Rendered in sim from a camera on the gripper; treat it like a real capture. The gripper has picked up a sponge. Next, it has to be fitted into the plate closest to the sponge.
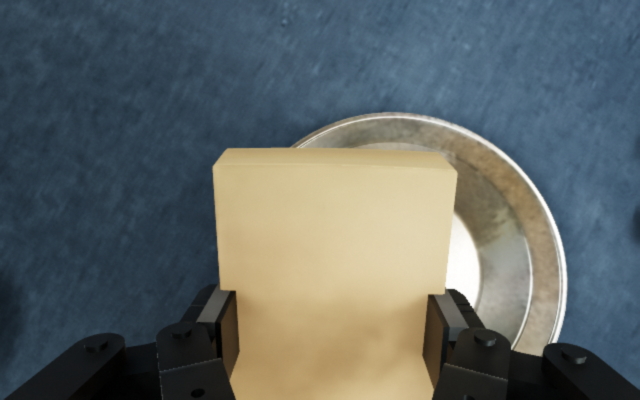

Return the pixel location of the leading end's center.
(331, 287)
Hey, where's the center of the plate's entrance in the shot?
(394, 280)
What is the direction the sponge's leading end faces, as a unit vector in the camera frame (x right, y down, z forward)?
[0.03, -0.31, 0.95]
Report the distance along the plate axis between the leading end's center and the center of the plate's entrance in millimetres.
Hard to tell from nearly end-on: roughly 5 to 24 mm. A side view would settle it.
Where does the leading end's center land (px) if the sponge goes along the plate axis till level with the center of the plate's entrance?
(332, 277)
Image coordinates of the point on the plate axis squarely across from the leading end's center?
(401, 290)
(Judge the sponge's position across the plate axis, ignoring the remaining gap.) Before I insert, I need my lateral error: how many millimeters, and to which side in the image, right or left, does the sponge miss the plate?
25 mm, left
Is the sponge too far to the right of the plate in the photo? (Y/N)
N
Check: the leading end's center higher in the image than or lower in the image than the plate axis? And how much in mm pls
Higher, 1 mm
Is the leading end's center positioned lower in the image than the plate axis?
No
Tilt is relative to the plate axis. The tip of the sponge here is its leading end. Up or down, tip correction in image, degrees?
Down 19°
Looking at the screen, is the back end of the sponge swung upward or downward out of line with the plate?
downward
